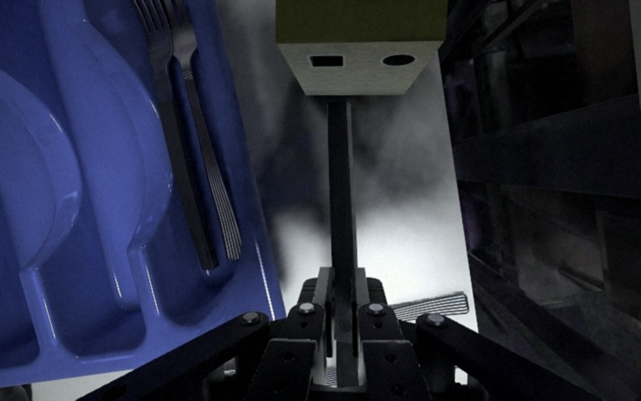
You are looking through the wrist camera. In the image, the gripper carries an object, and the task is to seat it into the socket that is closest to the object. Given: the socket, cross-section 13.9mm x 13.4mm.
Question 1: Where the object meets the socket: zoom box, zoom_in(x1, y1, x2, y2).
zoom_in(270, 10, 430, 170)
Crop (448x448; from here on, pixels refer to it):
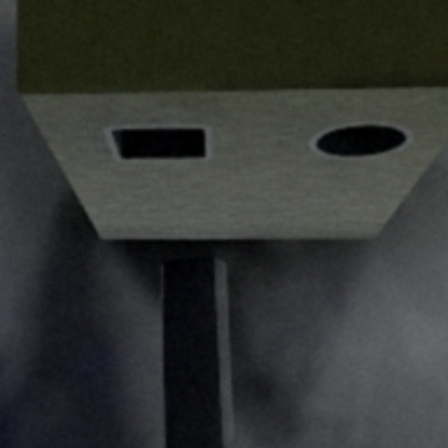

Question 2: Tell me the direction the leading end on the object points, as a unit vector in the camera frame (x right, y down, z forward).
[-0.05, -0.99, -0.14]

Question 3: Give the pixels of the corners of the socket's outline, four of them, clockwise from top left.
(110, 128), (204, 127), (206, 158), (120, 159)

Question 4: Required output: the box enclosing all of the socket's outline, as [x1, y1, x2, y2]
[110, 127, 206, 159]

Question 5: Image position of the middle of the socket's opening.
(160, 144)

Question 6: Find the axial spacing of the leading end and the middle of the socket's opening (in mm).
17.7 mm

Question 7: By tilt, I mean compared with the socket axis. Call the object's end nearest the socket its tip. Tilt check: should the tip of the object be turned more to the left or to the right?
right

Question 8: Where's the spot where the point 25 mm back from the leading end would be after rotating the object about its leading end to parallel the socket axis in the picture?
(190, 423)

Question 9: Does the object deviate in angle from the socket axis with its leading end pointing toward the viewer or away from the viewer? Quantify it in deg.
Toward, 2.4°

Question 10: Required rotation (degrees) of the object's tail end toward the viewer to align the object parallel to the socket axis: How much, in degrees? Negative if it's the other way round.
2.4

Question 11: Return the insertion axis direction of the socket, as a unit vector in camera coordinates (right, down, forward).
[0.02, -0.99, -0.11]

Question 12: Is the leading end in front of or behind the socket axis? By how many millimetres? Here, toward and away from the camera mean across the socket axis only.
In front, 0.1 mm

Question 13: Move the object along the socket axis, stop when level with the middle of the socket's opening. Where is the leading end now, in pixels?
(197, 144)

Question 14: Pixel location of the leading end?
(194, 262)

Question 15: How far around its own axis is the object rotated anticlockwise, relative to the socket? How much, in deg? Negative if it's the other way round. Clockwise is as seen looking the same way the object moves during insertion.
14.9

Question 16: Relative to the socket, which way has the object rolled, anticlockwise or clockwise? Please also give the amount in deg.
Anticlockwise, 14.9°

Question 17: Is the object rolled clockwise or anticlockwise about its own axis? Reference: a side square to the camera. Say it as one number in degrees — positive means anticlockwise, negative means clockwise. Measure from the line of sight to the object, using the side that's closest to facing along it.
16.2

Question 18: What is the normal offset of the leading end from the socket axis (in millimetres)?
5.7 mm
